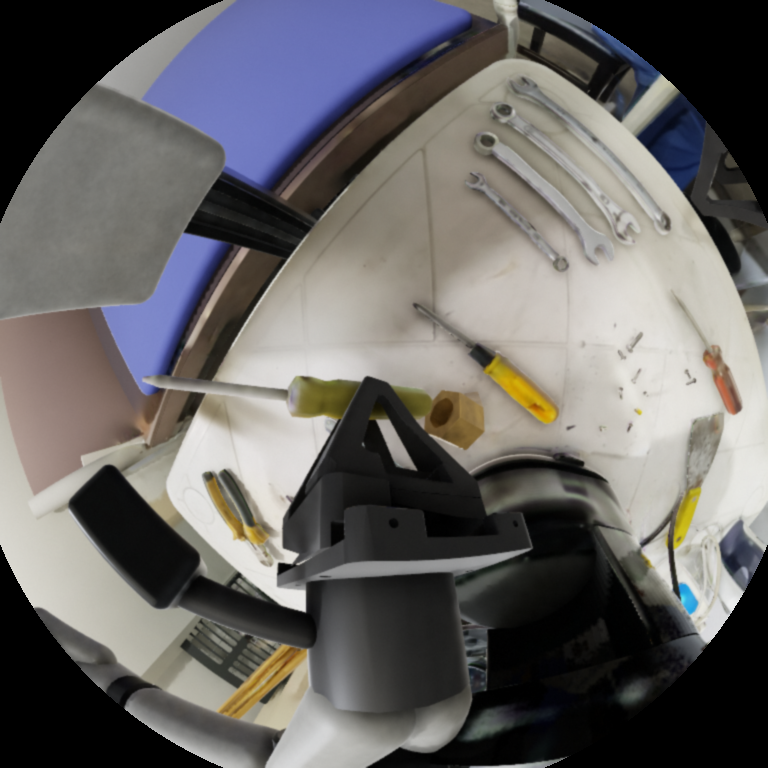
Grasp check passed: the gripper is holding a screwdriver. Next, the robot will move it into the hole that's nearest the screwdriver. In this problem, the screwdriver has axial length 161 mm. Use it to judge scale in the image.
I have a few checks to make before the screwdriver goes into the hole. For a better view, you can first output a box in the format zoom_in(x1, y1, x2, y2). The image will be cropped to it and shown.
zoom_in(370, 350, 470, 450)
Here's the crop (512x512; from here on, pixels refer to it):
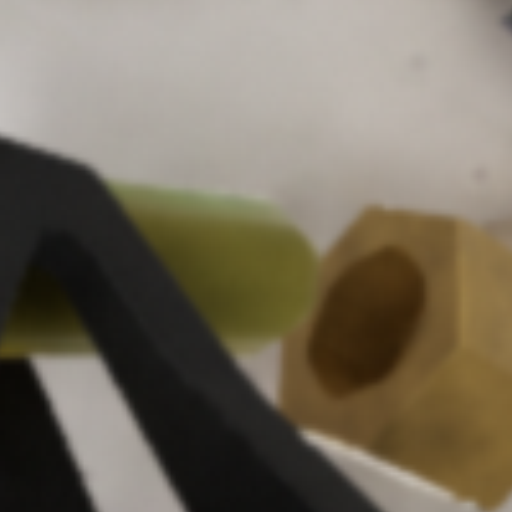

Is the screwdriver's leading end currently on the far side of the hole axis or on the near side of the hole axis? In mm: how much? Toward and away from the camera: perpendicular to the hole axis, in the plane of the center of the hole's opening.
0 mm

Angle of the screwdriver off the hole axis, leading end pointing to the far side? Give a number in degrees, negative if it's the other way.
10

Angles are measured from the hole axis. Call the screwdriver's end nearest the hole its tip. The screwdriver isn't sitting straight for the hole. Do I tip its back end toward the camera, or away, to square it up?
Away

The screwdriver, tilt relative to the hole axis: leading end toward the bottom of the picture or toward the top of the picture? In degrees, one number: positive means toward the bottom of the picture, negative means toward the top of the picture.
-18

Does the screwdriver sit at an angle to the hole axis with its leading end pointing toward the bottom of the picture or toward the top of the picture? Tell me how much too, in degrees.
up, 18°

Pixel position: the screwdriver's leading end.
[289, 278]

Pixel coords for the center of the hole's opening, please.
[365, 321]

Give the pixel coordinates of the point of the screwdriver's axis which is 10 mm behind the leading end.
[229, 274]

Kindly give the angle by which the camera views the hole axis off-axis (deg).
51°

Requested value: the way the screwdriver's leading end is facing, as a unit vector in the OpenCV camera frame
[0.82, 0.09, 0.56]

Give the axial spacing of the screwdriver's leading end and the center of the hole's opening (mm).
14 mm

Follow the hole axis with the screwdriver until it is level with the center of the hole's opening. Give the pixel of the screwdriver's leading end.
[365, 320]

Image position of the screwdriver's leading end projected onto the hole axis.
[289, 279]
